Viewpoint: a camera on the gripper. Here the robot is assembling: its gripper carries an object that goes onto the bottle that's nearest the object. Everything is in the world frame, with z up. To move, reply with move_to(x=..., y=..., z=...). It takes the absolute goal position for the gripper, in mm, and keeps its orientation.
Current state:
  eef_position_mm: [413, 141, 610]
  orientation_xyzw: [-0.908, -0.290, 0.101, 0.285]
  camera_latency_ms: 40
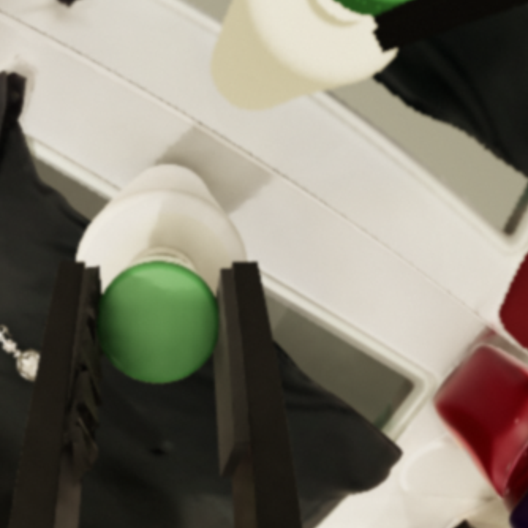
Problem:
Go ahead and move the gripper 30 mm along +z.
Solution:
move_to(x=413, y=141, z=640)
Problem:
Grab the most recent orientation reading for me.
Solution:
[-0.908, -0.290, 0.101, 0.285]
